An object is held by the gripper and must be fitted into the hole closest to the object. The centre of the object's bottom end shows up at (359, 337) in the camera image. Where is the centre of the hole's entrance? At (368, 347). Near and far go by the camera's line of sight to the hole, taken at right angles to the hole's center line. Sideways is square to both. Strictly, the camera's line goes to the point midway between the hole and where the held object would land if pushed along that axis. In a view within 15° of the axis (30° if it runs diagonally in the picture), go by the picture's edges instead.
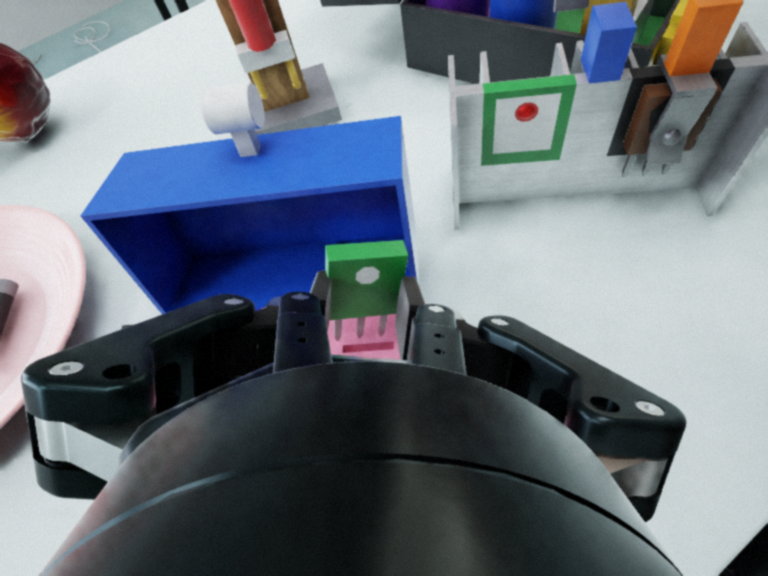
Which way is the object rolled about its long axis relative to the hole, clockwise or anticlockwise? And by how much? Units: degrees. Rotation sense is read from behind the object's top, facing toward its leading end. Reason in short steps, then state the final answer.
Across its leading end, its midline runs from (335, 340) to (382, 335)
Matched to the hole, that would run from (335, 336) to (382, 339)
So it's rolled about 11° anticlockwise
Answer: 11 deg anticlockwise
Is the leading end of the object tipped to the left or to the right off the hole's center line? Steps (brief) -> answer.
Leading end at (359, 337)
50 mm back along its center line: (366, 257)
If it were straight, that would be at (332, 278)
The difference has a component of 39.6 px to the right
At about 2.69 px/mm, that's 39.6 / 2.69 = 14.7 mm
Its top leans asin(14.7 / 50) = 17° that way, so its leading end points to the left
Answer: Left
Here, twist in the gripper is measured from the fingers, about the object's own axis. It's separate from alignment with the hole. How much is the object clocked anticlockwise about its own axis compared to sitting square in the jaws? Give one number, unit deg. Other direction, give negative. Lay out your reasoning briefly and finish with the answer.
Across its leading end, its midline runs from (335, 340) to (382, 335)
Square in the fingers, that would run from (335, 336) to (382, 339)
So it's rolled about 13° anticlockwise
Answer: 13
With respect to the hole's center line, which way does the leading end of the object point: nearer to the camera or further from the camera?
Nearer
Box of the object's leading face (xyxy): [335, 333, 382, 342]
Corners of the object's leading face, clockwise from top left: (335, 338), (382, 333), (382, 336), (335, 342)
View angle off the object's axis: 37 deg
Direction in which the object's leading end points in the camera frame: [-0.09, 0.68, 0.72]
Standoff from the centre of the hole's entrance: 11.0 mm
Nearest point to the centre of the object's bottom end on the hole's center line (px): (363, 337)
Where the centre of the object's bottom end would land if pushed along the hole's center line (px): (363, 347)
